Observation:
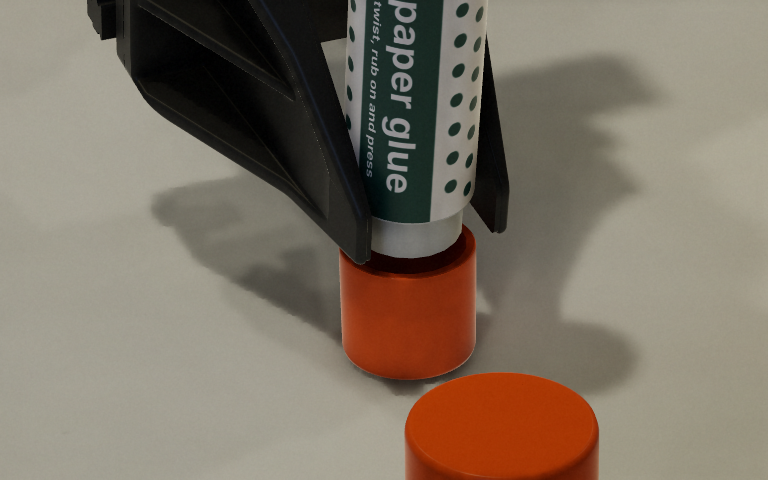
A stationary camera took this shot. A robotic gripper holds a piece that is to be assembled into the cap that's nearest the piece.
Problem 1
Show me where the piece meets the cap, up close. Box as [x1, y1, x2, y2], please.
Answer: [190, 0, 630, 440]
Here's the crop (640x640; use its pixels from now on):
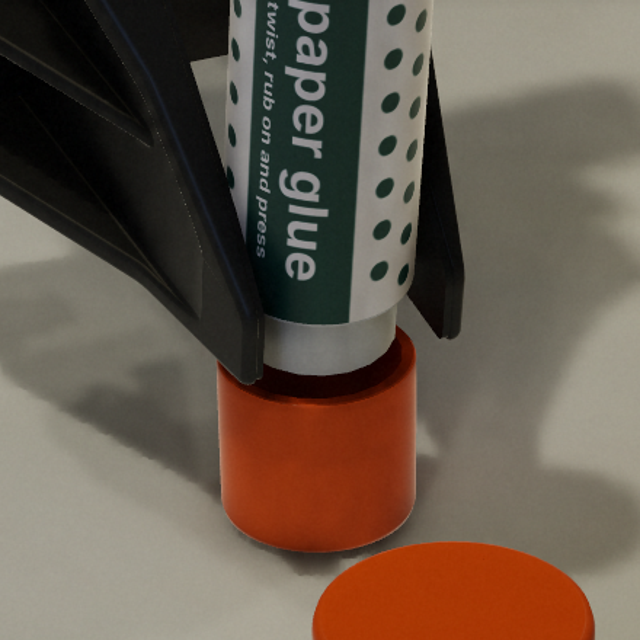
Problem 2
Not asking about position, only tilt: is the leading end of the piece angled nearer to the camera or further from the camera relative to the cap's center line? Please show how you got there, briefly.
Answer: If it were straight, the piece would be seen about 59° from end-on
It's seen about 52° from end-on
Its back end leans 59 - 52 = 7° nearer to the camera, so its leading end points further from the camera
Final answer: Further
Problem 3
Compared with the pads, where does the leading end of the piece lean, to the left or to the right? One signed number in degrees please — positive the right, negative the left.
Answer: 0
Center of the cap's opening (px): (316, 353)
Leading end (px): (313, 325)
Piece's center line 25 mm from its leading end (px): (321, 183)
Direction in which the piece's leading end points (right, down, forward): [-0.04, 0.79, 0.61]
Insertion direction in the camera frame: [0.02, 0.86, 0.52]
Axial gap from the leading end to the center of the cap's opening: 4.6 mm
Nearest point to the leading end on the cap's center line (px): (315, 325)
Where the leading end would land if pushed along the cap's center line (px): (314, 352)
